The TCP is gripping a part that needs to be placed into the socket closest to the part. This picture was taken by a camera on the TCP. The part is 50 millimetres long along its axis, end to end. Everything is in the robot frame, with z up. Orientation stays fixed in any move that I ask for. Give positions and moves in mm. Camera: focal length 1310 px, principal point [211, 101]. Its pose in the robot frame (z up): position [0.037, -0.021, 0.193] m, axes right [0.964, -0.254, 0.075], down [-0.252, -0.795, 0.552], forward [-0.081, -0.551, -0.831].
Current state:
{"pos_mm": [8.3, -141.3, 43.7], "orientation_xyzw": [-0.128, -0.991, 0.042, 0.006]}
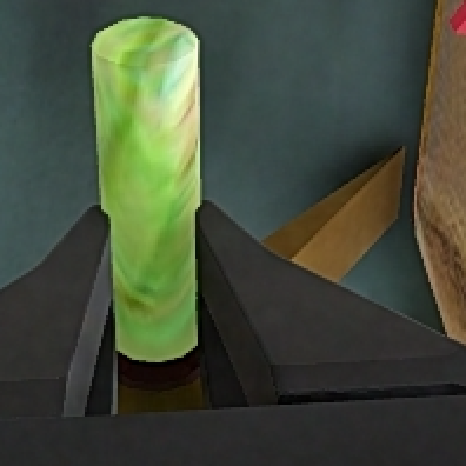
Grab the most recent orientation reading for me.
[-0.128, -0.991, 0.042, 0.006]
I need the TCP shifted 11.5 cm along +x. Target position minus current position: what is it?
[115.0, 0.0, 0.0]
